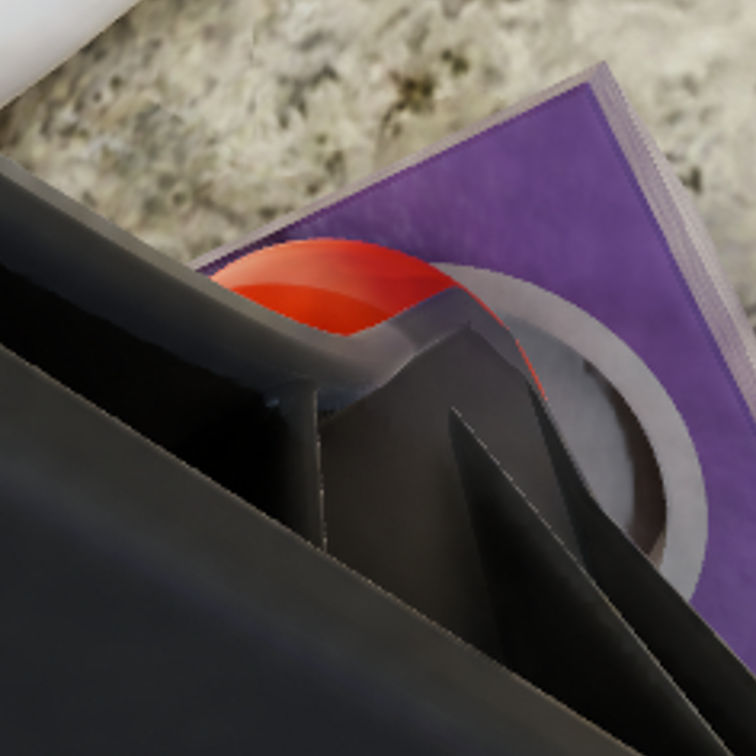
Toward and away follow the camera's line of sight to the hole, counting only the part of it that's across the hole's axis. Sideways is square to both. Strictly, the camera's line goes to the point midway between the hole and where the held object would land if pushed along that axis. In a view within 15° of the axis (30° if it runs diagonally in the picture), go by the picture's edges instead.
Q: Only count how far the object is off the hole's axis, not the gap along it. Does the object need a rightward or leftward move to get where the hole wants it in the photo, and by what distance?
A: Rightward, 16 mm
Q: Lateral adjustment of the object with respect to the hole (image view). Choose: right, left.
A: Right
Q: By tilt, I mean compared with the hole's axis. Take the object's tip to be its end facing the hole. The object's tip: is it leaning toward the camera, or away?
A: away
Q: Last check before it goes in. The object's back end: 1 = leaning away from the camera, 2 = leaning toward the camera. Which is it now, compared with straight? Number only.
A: 2
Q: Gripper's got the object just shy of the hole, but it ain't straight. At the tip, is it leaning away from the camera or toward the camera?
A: Away
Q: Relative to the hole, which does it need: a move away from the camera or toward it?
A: away
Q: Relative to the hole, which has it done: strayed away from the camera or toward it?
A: toward
